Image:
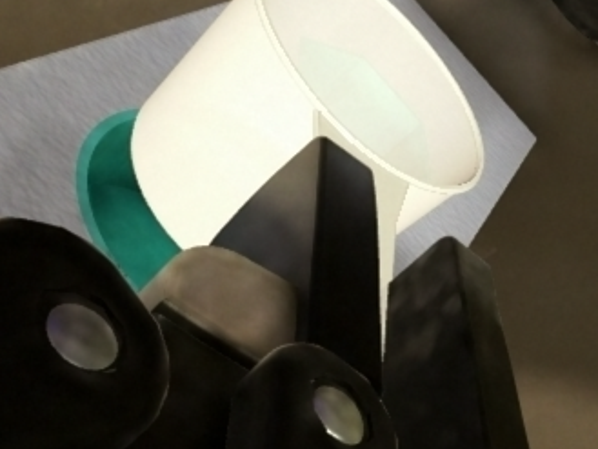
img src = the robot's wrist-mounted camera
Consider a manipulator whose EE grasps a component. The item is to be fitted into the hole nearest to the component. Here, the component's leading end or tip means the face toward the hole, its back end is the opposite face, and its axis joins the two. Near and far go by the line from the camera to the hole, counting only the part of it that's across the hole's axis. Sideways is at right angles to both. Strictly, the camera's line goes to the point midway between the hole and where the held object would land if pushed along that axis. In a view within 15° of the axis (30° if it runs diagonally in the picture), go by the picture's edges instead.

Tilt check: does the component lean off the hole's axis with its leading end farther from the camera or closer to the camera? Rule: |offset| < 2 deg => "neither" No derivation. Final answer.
neither

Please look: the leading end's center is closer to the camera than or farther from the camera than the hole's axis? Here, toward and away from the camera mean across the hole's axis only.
Farther

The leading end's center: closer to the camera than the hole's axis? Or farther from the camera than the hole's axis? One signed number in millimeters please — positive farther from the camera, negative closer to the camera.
1.9

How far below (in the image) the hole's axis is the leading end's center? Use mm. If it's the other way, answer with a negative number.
-0.4
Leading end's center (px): (236, 194)
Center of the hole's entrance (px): (210, 222)
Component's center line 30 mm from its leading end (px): (351, 89)
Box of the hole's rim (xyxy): [87, 117, 313, 340]
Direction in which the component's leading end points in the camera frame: [-0.71, 0.60, 0.37]
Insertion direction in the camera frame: [-0.70, 0.61, 0.38]
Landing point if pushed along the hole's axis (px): (213, 216)
